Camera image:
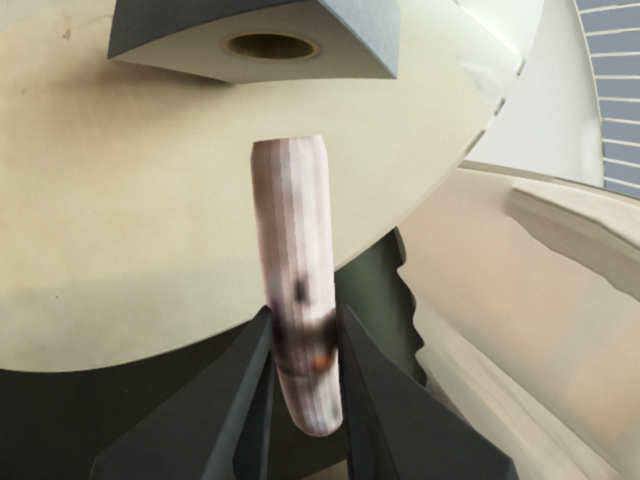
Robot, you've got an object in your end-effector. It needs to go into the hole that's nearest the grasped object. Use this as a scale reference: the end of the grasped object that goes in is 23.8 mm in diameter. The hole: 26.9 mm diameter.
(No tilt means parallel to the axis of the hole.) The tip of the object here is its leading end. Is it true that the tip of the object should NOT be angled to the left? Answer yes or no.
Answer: yes

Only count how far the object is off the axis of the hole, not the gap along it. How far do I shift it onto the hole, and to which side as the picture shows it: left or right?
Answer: 7 mm to the left

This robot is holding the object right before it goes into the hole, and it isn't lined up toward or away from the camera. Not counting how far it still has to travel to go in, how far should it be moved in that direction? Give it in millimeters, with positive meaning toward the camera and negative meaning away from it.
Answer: -2 mm

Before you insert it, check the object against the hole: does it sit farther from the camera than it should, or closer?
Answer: Closer
